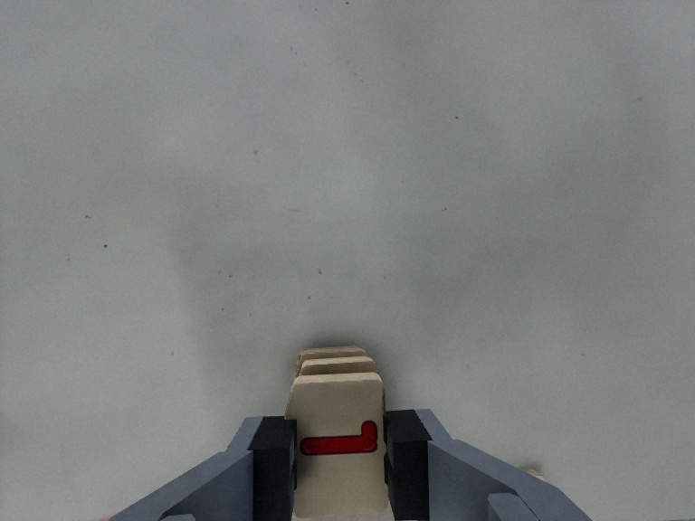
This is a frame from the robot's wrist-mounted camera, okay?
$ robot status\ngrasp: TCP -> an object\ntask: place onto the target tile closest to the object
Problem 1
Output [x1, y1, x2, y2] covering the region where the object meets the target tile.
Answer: [210, 301, 430, 521]
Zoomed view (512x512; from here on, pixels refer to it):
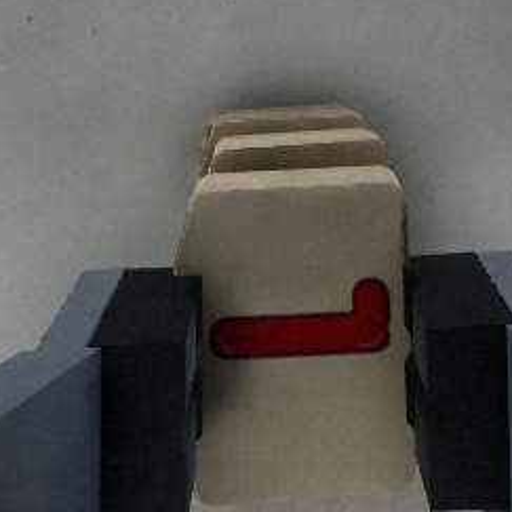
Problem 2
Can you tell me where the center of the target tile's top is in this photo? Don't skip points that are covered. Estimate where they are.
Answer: [300, 274]
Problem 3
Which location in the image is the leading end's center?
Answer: [293, 311]
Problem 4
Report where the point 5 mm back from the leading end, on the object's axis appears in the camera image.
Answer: [294, 337]
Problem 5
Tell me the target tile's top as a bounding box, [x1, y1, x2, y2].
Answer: [199, 139, 403, 420]
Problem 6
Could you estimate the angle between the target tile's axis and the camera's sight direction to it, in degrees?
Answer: 25 degrees
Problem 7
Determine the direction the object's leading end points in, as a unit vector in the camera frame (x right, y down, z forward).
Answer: [-0.06, 0.06, 1.00]
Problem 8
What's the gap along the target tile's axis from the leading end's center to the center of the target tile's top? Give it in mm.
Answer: 8.7 mm
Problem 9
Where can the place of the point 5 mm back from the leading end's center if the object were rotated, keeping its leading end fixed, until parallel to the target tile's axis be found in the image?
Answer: [297, 334]
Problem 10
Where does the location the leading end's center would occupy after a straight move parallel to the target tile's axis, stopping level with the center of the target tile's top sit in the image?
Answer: [288, 279]
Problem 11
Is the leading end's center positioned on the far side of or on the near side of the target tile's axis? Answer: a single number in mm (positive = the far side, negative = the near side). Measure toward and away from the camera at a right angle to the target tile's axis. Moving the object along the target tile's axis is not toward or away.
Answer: 0.1
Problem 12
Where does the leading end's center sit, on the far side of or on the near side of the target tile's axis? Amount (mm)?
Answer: far side, 0.1 mm
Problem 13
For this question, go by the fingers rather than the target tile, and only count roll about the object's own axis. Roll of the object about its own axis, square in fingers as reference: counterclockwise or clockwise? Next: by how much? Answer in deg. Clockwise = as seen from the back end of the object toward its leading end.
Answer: counterclockwise, 1 degree
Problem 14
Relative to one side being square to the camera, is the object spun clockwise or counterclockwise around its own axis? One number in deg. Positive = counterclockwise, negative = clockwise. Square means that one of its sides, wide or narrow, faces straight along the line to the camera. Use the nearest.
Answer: 0
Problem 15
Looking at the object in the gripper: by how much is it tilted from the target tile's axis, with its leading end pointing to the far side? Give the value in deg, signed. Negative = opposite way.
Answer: -3
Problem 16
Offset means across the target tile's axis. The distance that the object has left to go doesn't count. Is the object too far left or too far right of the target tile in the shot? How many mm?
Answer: Left, 1.8 mm
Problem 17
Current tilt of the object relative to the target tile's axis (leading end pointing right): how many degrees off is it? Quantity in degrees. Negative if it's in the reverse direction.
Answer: 5
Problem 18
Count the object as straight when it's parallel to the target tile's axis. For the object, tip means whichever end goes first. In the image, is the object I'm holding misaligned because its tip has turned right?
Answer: Yes
